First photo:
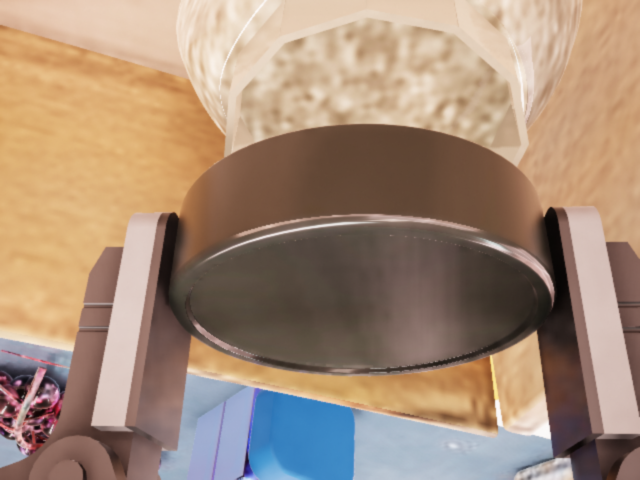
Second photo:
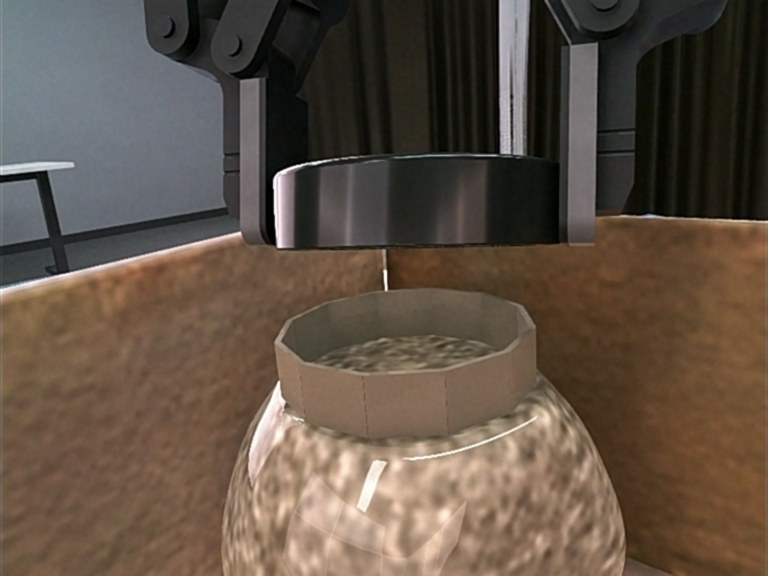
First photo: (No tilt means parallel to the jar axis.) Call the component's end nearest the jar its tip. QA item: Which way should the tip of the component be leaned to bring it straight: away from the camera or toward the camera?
The tip should be leaned 13° away from the camera.

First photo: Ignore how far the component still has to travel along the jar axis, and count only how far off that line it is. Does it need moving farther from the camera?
No.

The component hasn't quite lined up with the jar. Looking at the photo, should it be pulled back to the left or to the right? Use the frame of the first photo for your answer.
It should be pulled back to the right.
